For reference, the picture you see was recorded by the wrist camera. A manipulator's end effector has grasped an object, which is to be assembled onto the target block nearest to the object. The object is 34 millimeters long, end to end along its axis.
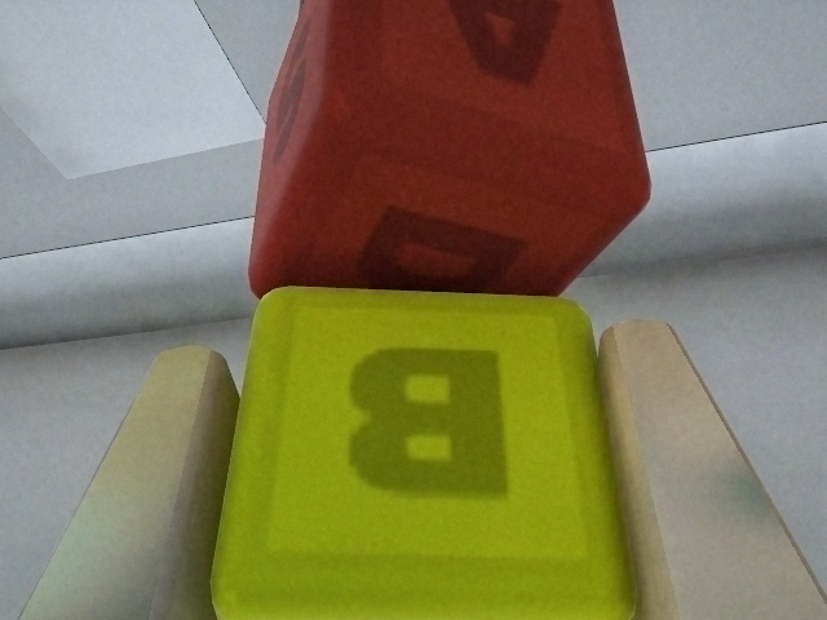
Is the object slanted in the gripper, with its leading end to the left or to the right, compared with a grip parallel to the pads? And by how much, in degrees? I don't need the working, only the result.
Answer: 1° right
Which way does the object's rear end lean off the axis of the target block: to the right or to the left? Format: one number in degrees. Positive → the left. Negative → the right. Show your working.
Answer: Leading end at (416, 377)
20 mm back along its center line: (415, 537)
If it were straight, that would be at (417, 547)
The difference has a component of 1.6 px to the left
At about 9.79 px/mm, that's 1.6 / 9.79 = 0.2 mm
Its rear end leans asin(0.2 / 20) = 1° that way, so its leading end points to the right
Final answer: 1
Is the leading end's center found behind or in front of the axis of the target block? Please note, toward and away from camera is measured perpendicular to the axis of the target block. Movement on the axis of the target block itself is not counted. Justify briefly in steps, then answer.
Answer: Leading end at (416, 377), target block at (436, 262)
Gap along the axis ≈ 5.4 mm
Pushed straight on, it lands at (415, 337)
Its miss has a component of 74.5 px away from the viewer
Scale that way ≈ 4.93 px/mm
Offset = 74.5 / 4.93 = 15.1 mm
Final answer: behind
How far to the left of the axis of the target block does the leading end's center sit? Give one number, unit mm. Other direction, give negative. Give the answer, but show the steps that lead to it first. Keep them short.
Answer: Leading end at (416, 377), target block at (436, 262)
Gap along the axis ≈ 5.4 mm
Pushed straight on, it lands at (415, 337)
Its miss has a component of 21.7 px to the left
Scale that way ≈ 8.91 px/mm
Offset = 21.7 / 8.91 = 2.4 mm
Final answer: 2.4
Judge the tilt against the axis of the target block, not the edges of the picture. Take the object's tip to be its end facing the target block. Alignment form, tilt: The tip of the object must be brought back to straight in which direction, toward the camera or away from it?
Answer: The tip must be brought back 8° toward the camera.
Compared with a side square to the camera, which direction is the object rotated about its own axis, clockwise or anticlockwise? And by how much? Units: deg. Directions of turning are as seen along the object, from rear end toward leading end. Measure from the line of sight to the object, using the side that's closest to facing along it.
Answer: 3° clockwise
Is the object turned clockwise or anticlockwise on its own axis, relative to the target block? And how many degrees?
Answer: 19° anticlockwise
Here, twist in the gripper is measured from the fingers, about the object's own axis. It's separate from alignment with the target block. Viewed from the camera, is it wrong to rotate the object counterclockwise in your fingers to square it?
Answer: No
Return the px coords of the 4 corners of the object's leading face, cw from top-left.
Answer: (262, 274), (586, 287), (533, 455), (282, 447)
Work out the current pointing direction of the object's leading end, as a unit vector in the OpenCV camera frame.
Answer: [0.00, -0.76, 0.65]
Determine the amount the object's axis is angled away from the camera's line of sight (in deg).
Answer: 54
